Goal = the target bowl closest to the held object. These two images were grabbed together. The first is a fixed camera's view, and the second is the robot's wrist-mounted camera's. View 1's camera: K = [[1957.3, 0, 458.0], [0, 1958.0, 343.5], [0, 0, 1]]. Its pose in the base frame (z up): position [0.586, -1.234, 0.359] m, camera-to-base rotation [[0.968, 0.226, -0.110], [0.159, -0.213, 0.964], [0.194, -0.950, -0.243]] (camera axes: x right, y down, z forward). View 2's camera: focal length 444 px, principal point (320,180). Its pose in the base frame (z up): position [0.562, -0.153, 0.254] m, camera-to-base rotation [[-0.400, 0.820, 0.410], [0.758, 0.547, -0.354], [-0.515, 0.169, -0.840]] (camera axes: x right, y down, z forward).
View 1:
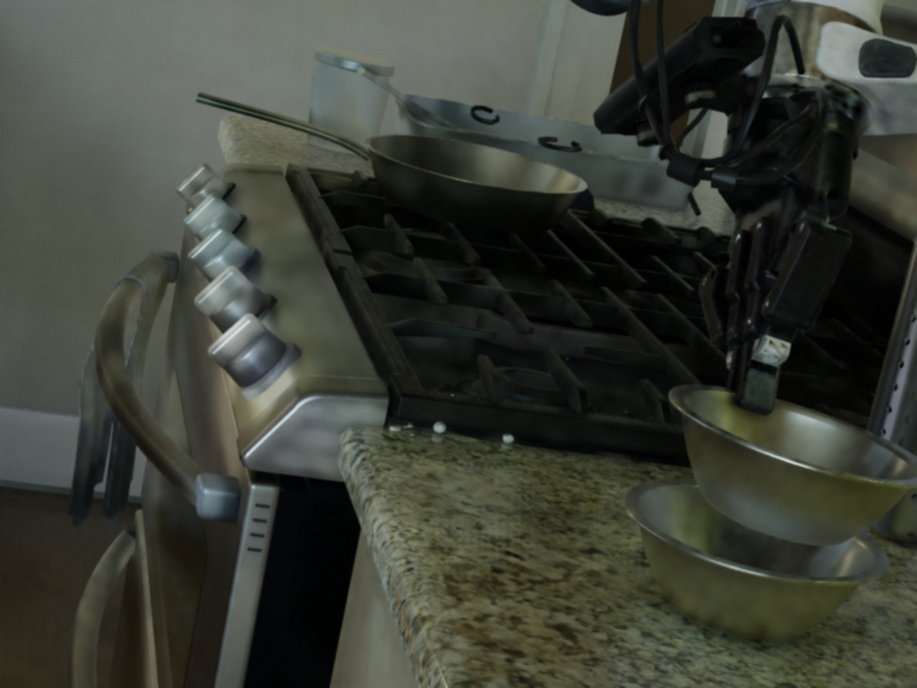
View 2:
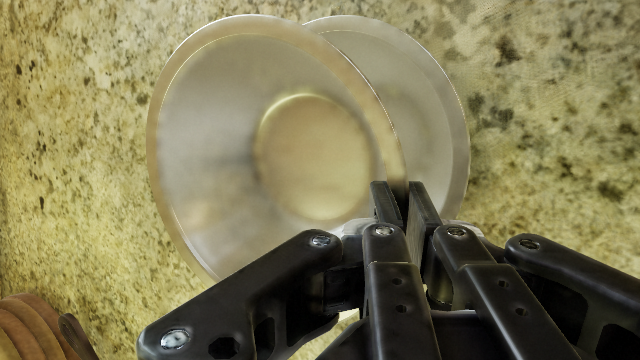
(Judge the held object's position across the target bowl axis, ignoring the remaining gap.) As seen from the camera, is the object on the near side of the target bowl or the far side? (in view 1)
near
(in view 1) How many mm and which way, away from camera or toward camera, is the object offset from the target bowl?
5.6 mm toward the camera.
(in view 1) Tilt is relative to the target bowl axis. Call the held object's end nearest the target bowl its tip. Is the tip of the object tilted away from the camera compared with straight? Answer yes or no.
no
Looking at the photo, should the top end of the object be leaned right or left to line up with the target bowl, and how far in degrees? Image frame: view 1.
Left, 4°
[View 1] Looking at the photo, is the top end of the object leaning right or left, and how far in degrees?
Right, 4°
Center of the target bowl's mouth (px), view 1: (755,527)
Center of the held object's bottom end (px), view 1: (772,519)
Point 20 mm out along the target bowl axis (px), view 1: (764,491)
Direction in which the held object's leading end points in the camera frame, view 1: [-0.27, 0.94, 0.21]
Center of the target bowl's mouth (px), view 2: (333,154)
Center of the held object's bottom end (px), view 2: (311,160)
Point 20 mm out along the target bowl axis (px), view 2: (314,158)
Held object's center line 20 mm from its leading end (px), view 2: (290,169)
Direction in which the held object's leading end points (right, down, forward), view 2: [0.51, -0.25, 0.82]
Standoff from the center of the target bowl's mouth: 0.85 cm
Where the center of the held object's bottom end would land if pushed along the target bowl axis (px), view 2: (320,158)
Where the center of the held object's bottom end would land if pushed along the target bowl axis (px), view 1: (768,534)
